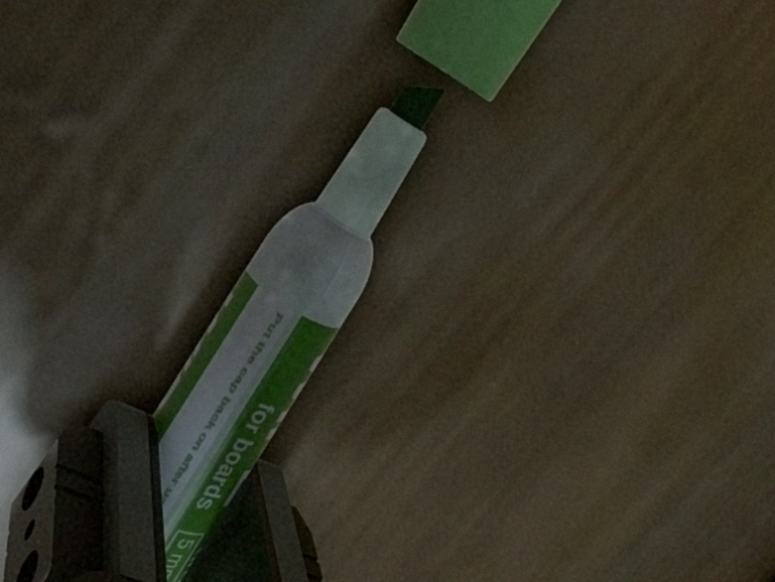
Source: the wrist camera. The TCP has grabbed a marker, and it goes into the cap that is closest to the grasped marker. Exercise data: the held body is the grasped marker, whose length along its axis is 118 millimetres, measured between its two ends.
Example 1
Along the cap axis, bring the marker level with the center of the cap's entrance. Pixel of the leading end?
[443, 71]
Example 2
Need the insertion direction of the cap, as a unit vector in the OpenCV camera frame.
[0.53, -0.81, -0.24]
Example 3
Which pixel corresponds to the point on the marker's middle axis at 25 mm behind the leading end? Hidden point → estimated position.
[340, 234]
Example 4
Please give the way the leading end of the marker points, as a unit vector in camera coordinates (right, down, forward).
[0.53, -0.82, -0.22]
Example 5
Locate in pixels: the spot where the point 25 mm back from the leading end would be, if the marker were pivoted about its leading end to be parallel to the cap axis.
[340, 233]
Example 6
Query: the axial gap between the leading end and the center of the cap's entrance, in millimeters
2.0 mm
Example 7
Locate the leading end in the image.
[435, 83]
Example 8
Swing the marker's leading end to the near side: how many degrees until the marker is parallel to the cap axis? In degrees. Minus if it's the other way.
1
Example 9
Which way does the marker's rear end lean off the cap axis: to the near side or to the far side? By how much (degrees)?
near side, 1 degree
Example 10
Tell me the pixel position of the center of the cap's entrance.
[443, 71]
